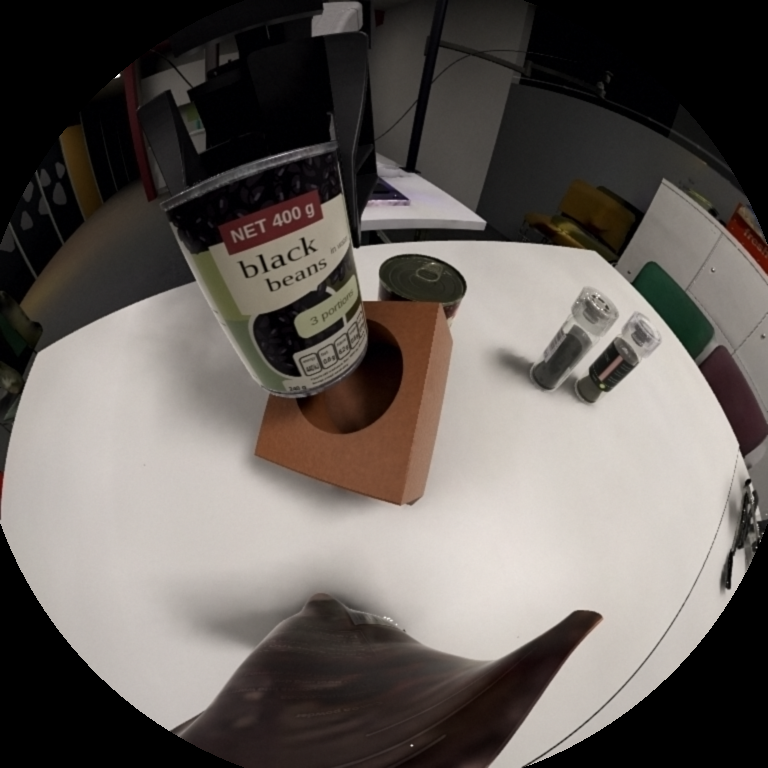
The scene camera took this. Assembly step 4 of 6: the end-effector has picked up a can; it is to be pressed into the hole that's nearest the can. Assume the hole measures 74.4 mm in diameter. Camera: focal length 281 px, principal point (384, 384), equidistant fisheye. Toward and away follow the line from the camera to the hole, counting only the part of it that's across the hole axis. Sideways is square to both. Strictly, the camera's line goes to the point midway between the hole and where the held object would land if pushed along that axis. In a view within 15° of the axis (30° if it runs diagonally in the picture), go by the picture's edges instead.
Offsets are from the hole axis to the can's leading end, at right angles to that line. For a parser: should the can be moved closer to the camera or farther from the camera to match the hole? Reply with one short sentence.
It should be moved closer to the camera.

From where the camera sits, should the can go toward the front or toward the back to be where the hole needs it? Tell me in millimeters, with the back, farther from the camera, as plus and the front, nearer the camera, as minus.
-19.2 mm

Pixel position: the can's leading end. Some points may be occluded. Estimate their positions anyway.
(308, 348)

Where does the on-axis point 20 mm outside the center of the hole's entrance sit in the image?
(326, 361)

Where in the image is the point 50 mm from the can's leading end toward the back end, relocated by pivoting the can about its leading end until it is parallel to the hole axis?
(249, 308)

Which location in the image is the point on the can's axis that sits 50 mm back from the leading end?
(280, 276)

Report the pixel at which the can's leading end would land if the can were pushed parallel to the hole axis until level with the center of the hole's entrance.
(323, 358)

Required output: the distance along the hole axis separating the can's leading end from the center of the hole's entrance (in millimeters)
17.3 mm

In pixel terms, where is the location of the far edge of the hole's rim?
(306, 347)

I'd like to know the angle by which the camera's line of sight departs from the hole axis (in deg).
34°

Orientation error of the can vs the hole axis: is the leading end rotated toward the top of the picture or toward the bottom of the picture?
down

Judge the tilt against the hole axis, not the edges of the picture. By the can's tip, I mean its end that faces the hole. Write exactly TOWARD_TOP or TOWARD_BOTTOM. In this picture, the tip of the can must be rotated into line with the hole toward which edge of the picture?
TOWARD_TOP
